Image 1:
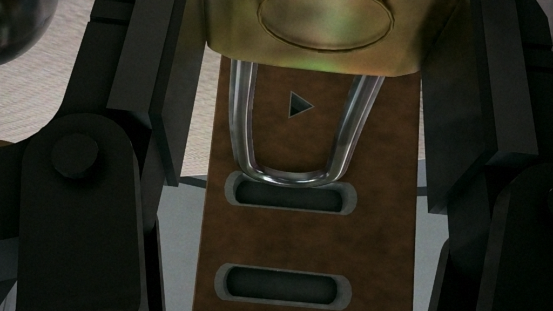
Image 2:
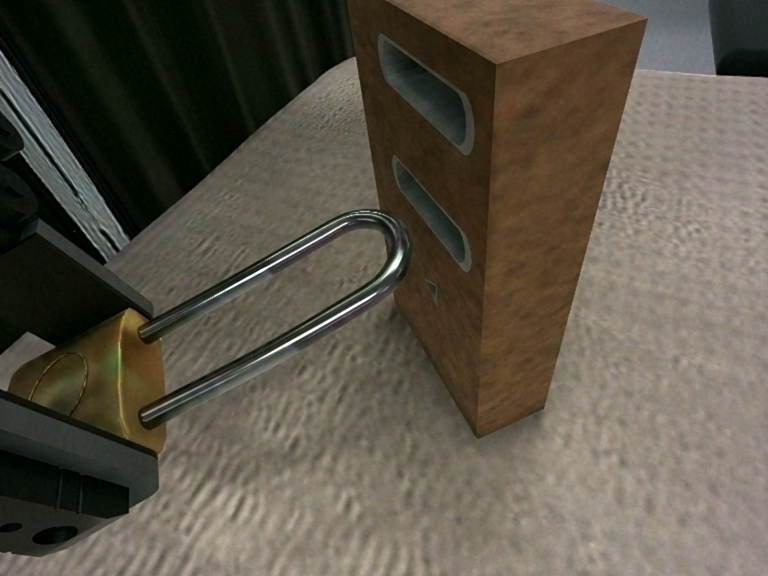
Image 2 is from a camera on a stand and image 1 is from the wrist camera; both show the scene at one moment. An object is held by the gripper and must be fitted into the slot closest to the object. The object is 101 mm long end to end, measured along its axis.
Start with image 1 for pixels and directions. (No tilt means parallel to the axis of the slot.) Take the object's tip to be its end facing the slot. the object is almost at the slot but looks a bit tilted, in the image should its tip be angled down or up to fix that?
its tip should be angled up.

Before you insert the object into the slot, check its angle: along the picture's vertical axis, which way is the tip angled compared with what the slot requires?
Down

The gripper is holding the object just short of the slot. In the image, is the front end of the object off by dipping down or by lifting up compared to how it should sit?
down

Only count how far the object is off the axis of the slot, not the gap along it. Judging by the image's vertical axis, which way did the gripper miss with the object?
Up

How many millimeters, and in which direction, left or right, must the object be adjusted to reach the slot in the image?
1.4 mm, right

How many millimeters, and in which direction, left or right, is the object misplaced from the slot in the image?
1.4 mm, left

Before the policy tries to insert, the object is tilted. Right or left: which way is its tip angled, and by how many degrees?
Left, 3 degrees

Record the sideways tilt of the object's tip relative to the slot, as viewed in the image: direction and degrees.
Left, 3°

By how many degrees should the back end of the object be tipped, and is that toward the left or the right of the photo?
3°, toward the left.
